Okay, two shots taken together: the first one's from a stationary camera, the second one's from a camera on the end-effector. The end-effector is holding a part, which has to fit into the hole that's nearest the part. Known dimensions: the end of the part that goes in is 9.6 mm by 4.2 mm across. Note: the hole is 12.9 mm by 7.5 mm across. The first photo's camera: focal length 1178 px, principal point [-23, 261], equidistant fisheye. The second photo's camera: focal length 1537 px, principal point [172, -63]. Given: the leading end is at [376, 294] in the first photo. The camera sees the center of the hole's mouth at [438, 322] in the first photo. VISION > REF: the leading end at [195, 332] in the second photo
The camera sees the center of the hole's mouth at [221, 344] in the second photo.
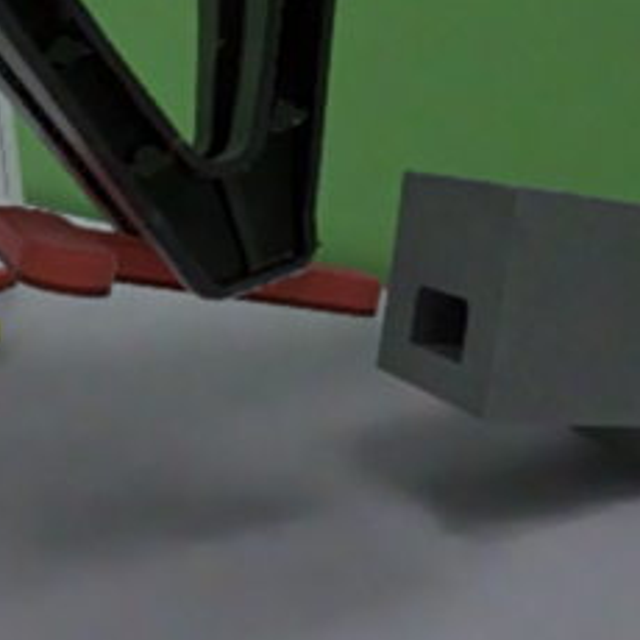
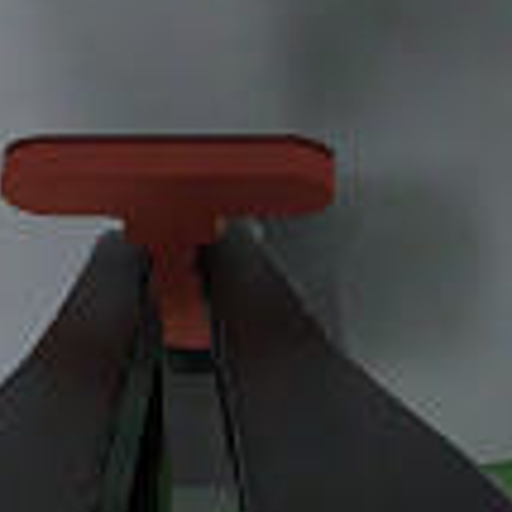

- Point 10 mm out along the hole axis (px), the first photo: [366, 317]
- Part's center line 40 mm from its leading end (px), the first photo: [36, 244]
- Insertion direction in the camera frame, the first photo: [0.99, 0.08, 0.15]
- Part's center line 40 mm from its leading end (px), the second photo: [162, 174]
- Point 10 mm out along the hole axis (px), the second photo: [214, 308]
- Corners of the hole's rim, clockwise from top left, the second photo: [168, 316], [273, 313], [275, 372], [167, 375]
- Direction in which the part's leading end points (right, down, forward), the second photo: [0.09, 0.58, 0.81]
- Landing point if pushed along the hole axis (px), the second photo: [203, 368]
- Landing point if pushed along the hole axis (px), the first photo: [451, 300]
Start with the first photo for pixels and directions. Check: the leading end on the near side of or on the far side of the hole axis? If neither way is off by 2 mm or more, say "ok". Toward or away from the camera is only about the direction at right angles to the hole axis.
Near side
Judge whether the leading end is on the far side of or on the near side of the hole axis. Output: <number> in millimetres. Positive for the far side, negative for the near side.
-2.6
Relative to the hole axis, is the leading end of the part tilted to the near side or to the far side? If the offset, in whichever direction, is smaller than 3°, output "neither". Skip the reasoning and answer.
neither
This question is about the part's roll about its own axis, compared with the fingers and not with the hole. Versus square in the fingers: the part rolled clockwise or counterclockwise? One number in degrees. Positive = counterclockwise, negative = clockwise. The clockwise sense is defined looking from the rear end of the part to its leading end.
-7
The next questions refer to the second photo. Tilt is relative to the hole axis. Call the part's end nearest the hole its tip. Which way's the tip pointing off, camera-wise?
Away from the camera.
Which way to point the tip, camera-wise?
Toward the camera.
